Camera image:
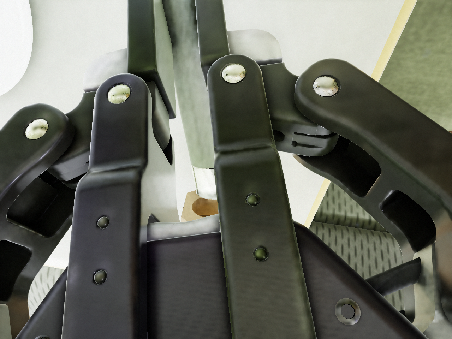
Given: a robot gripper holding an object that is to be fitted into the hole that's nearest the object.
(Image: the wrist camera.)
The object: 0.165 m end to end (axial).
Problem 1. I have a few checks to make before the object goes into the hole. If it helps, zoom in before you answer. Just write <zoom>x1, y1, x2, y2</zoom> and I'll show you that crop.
<zoom>100, 40, 340, 280</zoom>
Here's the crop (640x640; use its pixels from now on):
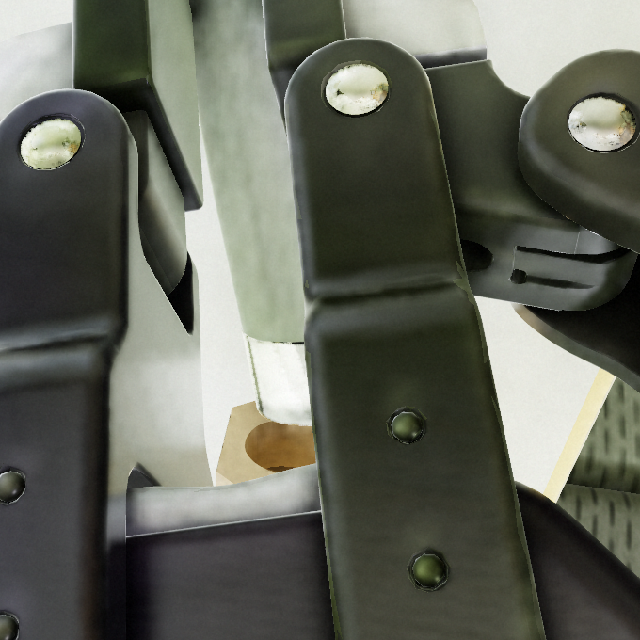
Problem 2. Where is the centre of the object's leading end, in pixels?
(307,410)
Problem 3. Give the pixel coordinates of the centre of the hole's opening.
(293,447)
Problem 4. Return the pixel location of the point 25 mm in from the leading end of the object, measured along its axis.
(283,277)
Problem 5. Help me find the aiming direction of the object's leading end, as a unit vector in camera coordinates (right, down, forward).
[0.12, 0.81, 0.57]
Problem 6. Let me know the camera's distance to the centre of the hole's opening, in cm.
16.6 cm
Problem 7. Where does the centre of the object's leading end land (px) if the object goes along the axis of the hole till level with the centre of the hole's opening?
(304,464)
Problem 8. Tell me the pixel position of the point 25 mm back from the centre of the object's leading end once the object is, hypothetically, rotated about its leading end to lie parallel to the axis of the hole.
(312,303)
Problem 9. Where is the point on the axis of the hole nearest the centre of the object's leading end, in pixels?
(295,393)
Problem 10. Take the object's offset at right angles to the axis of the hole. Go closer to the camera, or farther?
Farther.
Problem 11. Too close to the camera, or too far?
Too close.
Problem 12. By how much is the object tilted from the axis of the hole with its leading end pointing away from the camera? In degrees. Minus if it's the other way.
-14
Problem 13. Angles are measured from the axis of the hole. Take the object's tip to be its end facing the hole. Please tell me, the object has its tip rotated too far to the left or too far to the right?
Too far to the right.
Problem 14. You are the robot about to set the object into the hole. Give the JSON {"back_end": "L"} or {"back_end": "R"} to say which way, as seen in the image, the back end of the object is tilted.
{"back_end": "L"}
